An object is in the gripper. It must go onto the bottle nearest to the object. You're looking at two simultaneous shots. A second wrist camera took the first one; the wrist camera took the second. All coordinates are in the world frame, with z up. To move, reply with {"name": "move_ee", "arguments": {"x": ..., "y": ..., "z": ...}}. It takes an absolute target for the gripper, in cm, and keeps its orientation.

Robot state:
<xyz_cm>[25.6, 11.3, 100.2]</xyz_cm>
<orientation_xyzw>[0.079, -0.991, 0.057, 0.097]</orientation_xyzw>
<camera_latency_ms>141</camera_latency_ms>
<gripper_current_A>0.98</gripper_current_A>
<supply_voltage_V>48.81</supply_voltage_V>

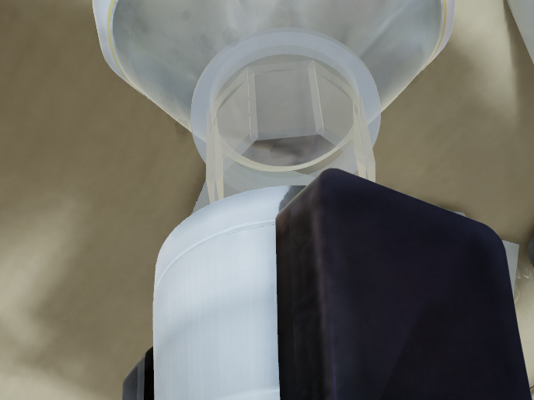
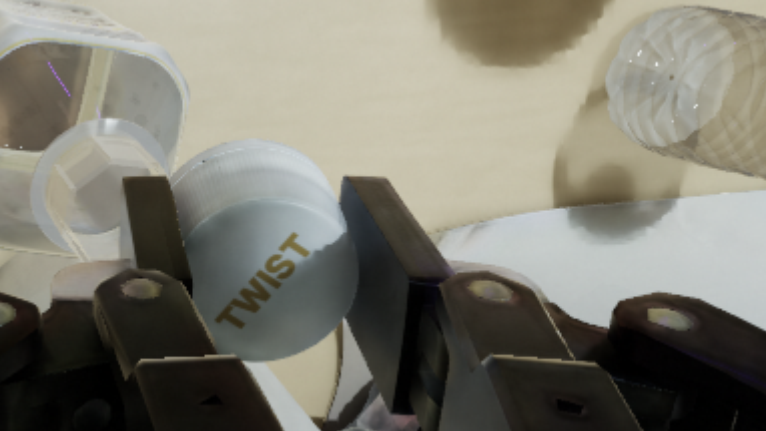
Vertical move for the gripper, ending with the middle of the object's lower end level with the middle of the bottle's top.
{"name": "move_ee", "arguments": {"x": 25.6, "y": 11.3, "z": 96.8}}
